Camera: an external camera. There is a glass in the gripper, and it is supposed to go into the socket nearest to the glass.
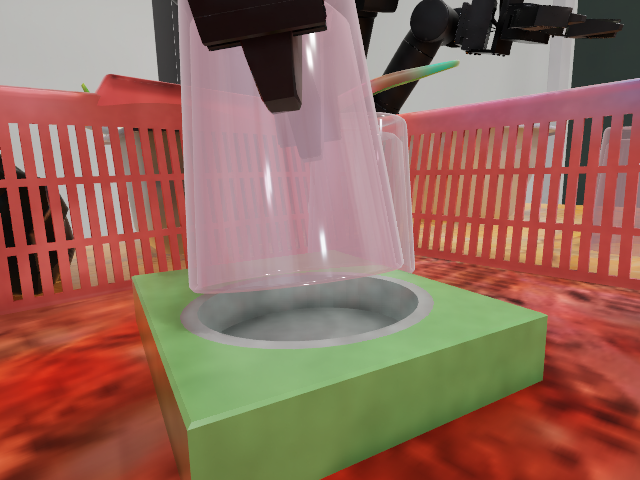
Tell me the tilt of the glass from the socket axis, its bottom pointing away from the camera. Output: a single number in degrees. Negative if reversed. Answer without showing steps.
-11
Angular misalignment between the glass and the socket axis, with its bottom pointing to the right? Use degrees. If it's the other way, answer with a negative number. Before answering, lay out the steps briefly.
Bottom at (301, 277)
30 mm back along its center line: (290, 181)
If it were straight, that would be at (298, 179)
The difference has a component of 8.4 px to the left
At about 3.31 px/mm, that's 8.4 / 3.31 = 2.5 mm
Its rear end leans asin(2.5 / 30) = 5° that way, so its bottom points to the right
Answer: 5
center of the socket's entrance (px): (311, 299)
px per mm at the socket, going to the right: 3.1
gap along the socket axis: 8.0 mm
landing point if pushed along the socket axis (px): (302, 302)
